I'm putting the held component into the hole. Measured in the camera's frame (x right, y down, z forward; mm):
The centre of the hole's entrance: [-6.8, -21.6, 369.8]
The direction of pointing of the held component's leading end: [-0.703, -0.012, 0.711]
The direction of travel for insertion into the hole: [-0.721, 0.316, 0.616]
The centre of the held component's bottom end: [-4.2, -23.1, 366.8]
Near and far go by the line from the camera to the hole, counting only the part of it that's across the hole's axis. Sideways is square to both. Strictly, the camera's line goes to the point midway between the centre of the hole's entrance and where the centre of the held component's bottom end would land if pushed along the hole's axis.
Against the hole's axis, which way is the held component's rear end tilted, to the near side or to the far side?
Near side

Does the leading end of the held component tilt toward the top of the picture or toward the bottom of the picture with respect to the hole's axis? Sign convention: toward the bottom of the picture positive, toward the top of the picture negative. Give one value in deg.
-16

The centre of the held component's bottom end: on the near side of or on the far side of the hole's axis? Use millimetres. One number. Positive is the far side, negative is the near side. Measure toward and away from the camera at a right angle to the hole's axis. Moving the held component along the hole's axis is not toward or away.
-0.6

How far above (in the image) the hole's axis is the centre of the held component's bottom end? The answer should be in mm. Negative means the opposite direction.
0.4
